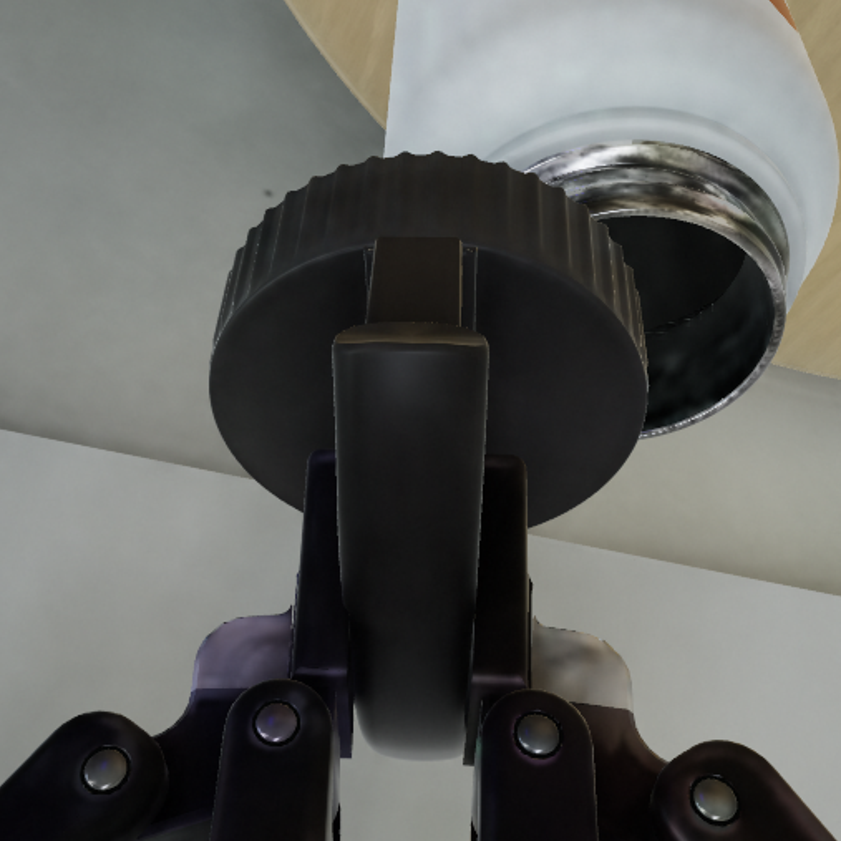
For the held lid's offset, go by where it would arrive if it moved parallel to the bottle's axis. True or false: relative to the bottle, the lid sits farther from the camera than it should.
False

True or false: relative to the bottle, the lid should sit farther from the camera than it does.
True

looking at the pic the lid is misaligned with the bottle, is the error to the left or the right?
to the left

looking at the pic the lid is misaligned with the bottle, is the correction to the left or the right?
to the right

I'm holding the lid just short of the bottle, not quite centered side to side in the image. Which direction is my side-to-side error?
Leftward.
